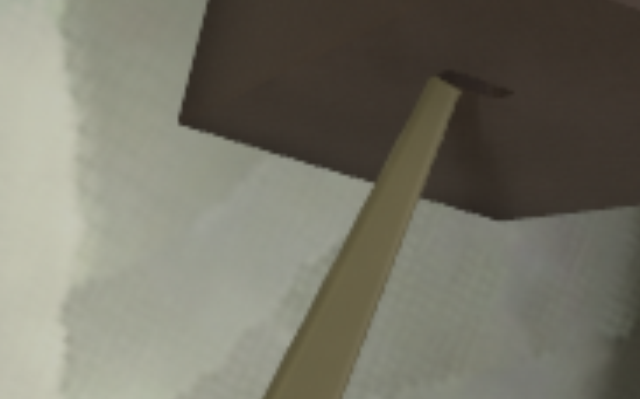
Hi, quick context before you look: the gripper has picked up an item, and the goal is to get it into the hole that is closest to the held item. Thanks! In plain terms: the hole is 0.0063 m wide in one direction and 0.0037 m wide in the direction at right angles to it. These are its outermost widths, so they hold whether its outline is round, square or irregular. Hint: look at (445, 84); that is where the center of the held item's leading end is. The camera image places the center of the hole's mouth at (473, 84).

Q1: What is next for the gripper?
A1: Swing the item's rear end 11° right, pivoting on its leading end. Roll it 5° clockwise, as seen from its rear end. Shift the item 2.2 mm right and 1.7 mm to the far side. Then push it straight in.
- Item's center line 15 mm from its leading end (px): (368, 255)
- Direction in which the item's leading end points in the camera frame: [0.41, -0.90, 0.11]
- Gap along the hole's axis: 0.9 mm
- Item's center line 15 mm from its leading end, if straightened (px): (403, 267)
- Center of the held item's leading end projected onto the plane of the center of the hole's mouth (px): (447, 73)
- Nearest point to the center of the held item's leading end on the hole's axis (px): (471, 95)
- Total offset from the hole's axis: 2.8 mm
